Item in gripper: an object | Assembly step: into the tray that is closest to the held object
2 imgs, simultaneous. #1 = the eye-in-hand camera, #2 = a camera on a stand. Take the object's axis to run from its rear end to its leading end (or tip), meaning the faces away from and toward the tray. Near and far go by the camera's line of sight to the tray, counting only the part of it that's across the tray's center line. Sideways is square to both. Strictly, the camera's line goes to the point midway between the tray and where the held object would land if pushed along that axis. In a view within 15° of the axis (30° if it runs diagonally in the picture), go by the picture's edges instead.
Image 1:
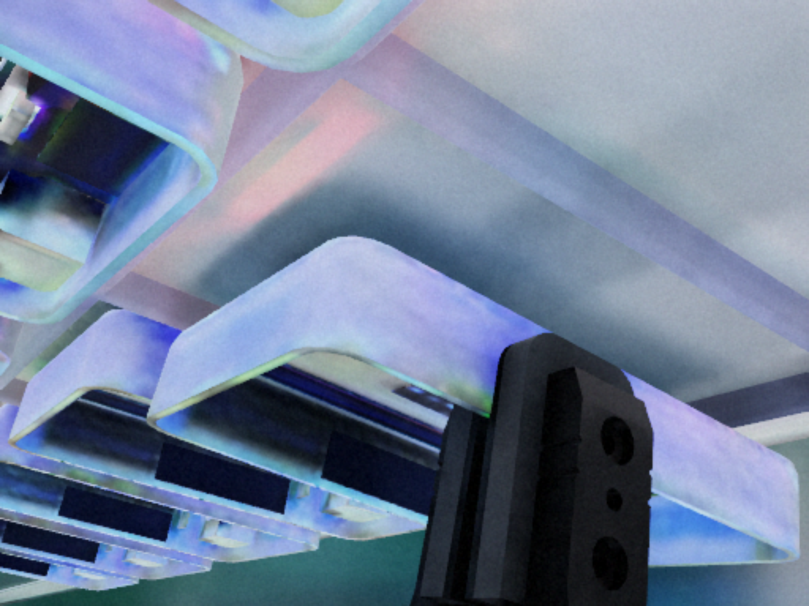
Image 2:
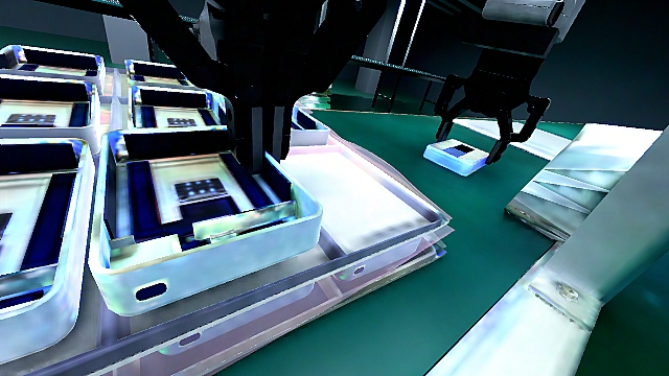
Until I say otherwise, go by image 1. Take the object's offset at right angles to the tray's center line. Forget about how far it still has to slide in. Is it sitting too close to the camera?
No
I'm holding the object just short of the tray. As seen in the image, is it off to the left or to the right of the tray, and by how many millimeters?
To the right, 1.0 mm
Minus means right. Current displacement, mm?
-1.0 mm
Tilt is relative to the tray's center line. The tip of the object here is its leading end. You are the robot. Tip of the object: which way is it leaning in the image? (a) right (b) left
a
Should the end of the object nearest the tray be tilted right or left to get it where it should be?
left
